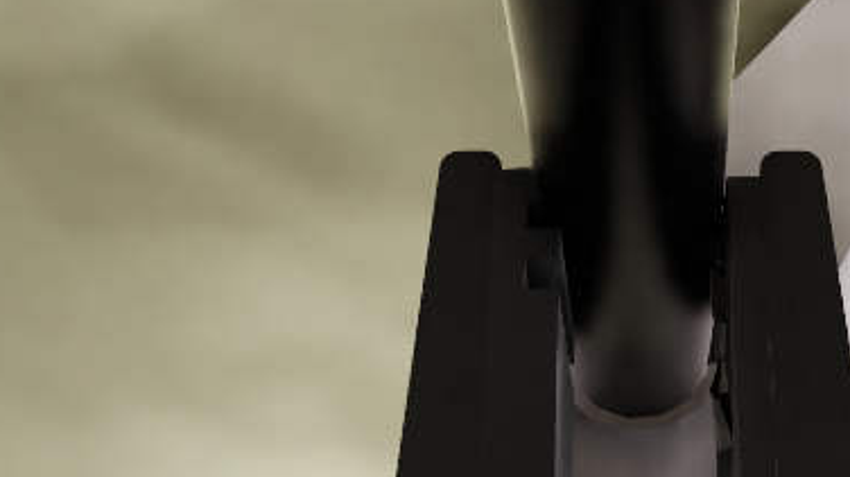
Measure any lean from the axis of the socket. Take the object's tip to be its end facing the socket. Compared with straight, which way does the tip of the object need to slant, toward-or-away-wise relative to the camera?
Toward the camera

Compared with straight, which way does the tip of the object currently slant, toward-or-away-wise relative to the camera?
Away from the camera

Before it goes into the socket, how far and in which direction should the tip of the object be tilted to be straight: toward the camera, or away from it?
6° toward the camera
